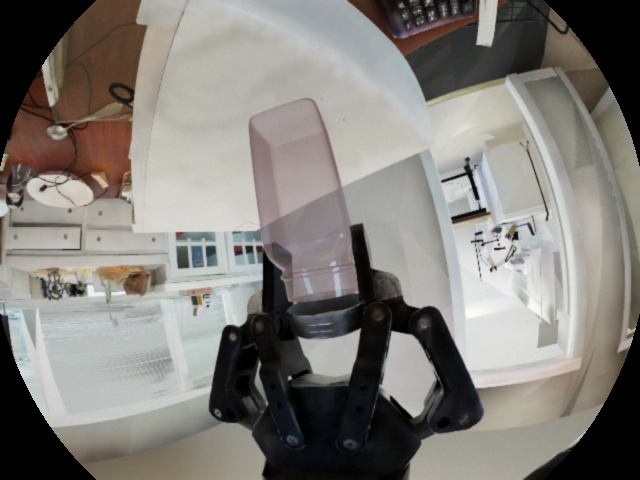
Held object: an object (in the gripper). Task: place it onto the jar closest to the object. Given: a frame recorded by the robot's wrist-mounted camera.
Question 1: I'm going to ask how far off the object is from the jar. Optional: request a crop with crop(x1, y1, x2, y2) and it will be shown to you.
crop(250, 240, 380, 370)
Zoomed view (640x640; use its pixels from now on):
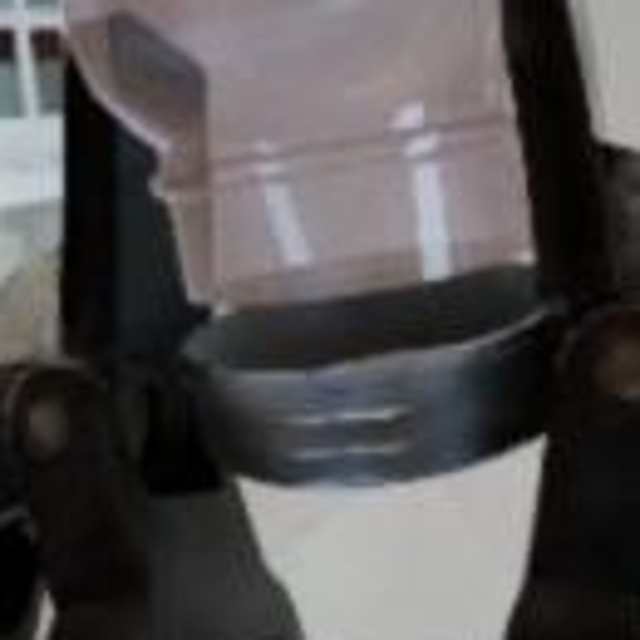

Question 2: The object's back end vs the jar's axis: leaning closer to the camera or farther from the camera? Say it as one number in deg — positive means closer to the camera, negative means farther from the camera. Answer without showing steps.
-5

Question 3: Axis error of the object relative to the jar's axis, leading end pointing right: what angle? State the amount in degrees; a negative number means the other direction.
-1

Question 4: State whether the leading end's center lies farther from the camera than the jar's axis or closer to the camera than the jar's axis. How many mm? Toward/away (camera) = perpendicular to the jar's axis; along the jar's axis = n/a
Can't tell exactly from this view: probably between 5 mm closer and 14 mm farther. I'd look again from closer, or from another side.

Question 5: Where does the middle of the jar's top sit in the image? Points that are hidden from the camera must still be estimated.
(364, 271)

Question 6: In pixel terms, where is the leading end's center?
(372, 311)

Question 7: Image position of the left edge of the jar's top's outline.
(189, 297)

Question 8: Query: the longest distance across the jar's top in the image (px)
354 px

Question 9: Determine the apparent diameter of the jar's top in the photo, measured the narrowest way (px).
40 px

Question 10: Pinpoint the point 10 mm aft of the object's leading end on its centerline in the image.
(388, 397)

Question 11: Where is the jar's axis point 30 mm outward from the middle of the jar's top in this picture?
(408, 536)

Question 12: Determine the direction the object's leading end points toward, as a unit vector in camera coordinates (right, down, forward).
[-0.17, -0.98, 0.05]

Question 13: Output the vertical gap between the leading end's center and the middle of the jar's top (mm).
5 mm

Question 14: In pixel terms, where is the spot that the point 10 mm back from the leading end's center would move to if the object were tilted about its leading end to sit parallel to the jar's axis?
(387, 400)

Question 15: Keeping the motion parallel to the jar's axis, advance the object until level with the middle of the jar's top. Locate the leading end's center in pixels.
(366, 269)

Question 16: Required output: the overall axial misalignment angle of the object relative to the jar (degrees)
5°
